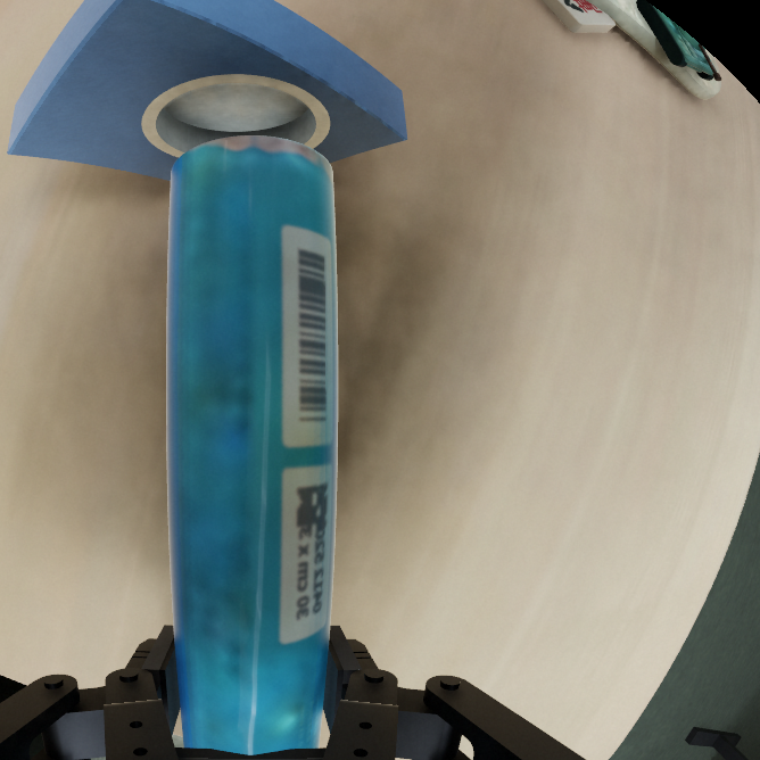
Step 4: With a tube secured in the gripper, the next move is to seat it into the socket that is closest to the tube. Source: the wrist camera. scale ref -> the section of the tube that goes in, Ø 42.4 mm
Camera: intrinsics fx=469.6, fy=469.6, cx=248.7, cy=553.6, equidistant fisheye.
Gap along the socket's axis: 19.4 mm
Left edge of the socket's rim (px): (156, 130)
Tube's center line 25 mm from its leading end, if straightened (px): (251, 252)
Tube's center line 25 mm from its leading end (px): (252, 252)
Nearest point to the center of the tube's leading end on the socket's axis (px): (235, 179)

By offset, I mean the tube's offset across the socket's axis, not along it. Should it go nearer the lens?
No
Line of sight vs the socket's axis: 57°
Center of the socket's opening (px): (235, 126)

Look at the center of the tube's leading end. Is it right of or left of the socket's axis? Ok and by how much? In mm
4.5 mm right

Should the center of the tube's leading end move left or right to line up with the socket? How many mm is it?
4.5 mm left
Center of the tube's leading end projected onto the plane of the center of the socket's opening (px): (252, 116)
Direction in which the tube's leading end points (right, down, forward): [0.00, -0.94, -0.33]
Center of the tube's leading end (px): (251, 171)

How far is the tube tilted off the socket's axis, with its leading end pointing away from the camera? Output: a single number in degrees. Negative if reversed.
0
